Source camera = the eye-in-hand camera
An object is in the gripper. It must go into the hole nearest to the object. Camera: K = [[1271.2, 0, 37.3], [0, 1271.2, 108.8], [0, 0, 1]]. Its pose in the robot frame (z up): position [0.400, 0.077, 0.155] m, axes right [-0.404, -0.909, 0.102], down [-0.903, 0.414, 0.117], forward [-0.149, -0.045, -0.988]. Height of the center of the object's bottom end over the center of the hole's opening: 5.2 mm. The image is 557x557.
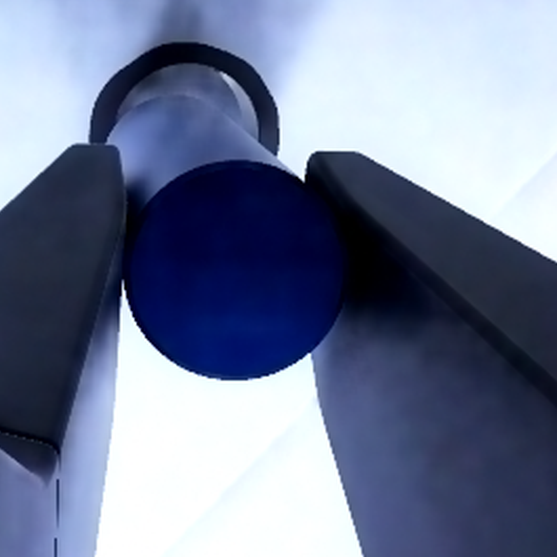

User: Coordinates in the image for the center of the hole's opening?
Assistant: [187, 138]

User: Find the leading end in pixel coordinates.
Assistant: [174, 167]

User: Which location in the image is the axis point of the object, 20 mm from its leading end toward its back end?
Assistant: [192, 198]

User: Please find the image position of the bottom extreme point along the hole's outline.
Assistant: [186, 213]

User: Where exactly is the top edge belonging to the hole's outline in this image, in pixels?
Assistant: [188, 62]

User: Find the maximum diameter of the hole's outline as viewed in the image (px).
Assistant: 151

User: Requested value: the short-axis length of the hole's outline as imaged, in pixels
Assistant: 145

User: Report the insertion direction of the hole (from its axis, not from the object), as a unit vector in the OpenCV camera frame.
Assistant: [-0.10, -0.12, 0.99]

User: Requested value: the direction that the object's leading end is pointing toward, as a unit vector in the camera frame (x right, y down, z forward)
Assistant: [0.02, -0.10, 0.99]

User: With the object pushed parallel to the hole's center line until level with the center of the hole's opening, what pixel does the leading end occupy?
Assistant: [164, 159]

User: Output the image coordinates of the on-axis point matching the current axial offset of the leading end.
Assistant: [197, 145]

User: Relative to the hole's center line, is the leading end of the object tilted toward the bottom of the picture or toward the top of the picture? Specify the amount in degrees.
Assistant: 1° down

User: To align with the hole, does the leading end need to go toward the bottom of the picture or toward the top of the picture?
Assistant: up

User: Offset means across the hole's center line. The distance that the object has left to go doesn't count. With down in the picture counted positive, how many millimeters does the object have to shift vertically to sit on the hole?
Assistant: -2.4 mm

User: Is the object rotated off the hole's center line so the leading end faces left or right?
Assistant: right

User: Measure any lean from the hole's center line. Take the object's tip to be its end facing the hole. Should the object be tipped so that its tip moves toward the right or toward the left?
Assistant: Its tip should move toward the left.

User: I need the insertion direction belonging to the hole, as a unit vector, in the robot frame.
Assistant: [0.00, 0.00, -1.00]

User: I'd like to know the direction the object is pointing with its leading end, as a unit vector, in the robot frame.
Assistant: [-0.06, -0.11, -0.99]

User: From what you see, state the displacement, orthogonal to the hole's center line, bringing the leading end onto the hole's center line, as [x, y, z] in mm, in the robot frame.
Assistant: [1.2, -3.3, 0.0]

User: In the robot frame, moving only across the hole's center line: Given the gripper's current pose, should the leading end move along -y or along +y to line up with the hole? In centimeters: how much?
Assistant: 0.33 cm -y

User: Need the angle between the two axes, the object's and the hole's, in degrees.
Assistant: 7
